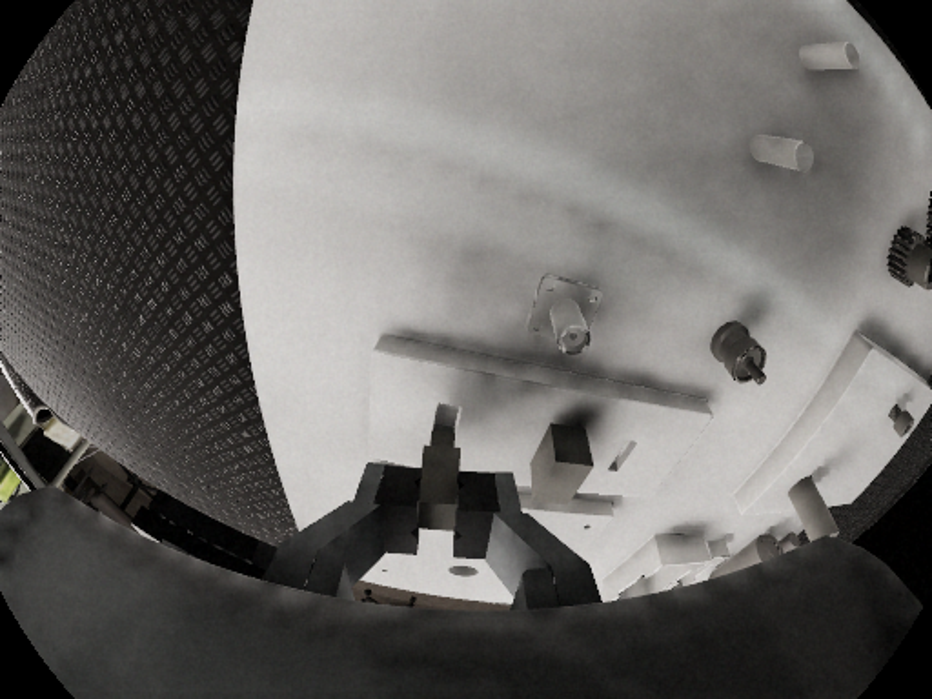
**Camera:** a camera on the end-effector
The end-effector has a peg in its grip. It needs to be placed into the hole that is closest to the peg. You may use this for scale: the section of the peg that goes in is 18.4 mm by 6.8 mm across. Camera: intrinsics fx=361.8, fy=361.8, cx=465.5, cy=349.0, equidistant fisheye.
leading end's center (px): [441, 457]
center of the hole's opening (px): [445, 427]
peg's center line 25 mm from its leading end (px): [437, 515]
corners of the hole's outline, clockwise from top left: [437, 402], [462, 407], [451, 448], [429, 444]
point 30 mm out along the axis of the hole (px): [431, 505]
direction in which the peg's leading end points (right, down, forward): [-0.01, -0.33, 0.94]
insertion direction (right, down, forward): [0.08, -0.54, 0.84]
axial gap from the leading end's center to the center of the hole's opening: 11.3 mm
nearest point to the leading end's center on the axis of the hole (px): [440, 453]
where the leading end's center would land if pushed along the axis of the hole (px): [446, 430]
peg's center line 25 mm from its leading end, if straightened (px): [430, 528]
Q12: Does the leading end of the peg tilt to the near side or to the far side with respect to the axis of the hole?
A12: far side
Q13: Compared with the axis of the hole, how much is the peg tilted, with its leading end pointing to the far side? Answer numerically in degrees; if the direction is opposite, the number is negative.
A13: 14
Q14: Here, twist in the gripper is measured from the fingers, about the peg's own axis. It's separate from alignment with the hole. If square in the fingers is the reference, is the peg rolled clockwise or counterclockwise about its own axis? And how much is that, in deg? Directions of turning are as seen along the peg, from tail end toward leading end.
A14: 0°
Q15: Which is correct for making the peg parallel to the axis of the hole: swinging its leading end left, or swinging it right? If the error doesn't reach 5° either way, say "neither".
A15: neither
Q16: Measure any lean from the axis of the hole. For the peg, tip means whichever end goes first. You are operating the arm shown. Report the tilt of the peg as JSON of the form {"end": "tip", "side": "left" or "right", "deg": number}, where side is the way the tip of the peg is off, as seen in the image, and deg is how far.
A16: {"end": "tip", "side": "left", "deg": 3}
